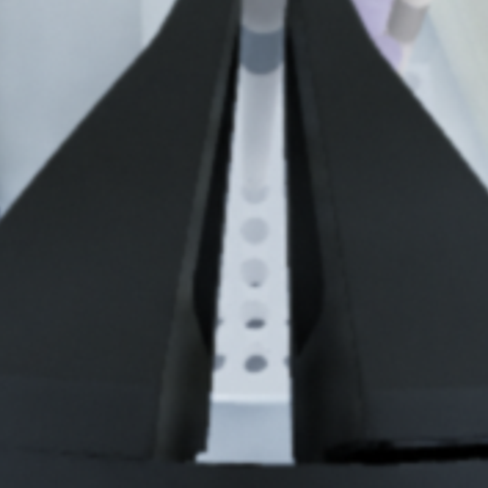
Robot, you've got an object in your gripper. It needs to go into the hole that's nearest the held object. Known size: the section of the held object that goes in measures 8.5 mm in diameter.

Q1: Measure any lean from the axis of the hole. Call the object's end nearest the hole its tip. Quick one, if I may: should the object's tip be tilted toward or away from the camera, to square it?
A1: Toward
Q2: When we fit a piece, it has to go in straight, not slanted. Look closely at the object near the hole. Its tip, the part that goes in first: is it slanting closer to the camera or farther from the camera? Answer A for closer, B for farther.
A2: B
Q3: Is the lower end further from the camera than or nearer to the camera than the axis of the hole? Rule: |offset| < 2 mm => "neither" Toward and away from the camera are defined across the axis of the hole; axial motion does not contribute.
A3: further
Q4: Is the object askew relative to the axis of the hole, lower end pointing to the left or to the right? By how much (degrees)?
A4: left, 1 degree
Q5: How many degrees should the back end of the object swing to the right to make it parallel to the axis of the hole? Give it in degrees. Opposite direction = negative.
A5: -1
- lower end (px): (254, 178)
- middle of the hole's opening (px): (254, 190)
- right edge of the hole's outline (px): (269, 189)
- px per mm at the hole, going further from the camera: 2.9
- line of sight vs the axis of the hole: 19 degrees
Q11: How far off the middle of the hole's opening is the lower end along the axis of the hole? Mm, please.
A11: Can't tell exactly at this size: roughly 0 to 18 mm. A closer look would help.
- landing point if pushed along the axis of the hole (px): (254, 182)
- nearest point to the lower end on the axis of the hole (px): (254, 186)
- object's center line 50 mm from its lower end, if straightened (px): (250, 113)
